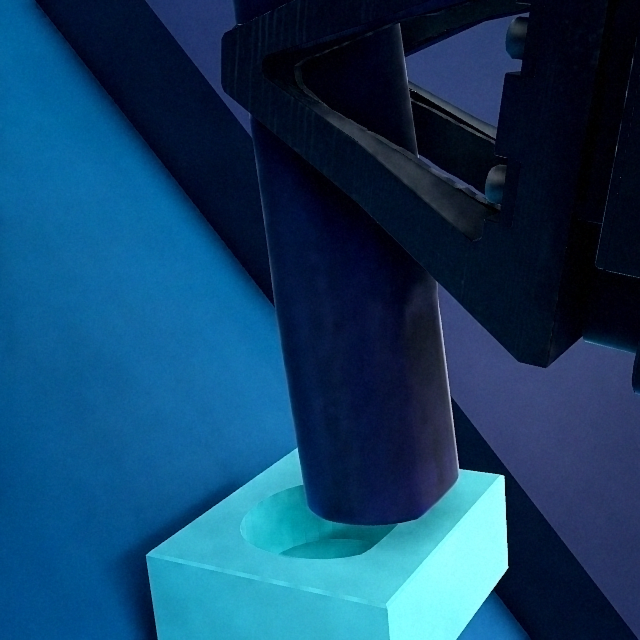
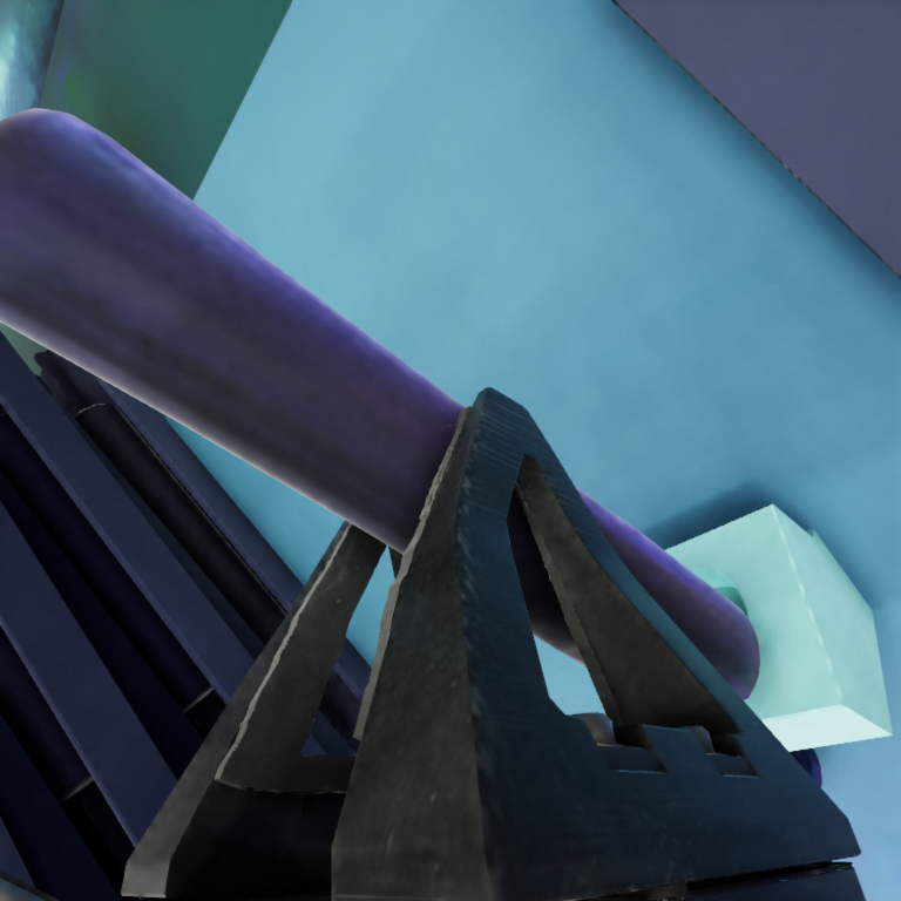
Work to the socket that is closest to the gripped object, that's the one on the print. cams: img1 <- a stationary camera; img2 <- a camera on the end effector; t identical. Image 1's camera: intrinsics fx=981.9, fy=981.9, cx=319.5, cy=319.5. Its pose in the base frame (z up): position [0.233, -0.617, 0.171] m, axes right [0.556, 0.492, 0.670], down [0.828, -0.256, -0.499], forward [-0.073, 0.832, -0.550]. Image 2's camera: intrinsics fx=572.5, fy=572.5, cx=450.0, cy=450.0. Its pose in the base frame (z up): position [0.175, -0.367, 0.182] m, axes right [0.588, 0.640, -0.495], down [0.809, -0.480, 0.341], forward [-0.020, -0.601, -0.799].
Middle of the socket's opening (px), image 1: x=328, y=516
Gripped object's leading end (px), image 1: x=384, y=494
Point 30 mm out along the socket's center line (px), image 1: x=316, y=386
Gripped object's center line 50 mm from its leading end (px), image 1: x=352, y=268
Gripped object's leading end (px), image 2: x=701, y=658
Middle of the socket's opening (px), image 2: x=685, y=629
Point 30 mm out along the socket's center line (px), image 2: x=620, y=590
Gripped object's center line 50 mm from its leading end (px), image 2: x=575, y=575
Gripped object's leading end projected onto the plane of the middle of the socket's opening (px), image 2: x=711, y=664
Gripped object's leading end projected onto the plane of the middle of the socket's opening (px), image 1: x=386, y=514
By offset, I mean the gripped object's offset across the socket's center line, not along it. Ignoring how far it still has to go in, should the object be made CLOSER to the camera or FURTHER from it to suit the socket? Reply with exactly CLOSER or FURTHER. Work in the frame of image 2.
FURTHER
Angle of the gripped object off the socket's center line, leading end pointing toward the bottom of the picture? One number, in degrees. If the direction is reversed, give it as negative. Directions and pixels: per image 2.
2.9
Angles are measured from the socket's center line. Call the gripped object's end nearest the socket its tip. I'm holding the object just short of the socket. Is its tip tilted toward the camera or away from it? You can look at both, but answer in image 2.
Toward the camera.
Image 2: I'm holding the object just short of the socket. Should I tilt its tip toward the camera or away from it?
Away from the camera.
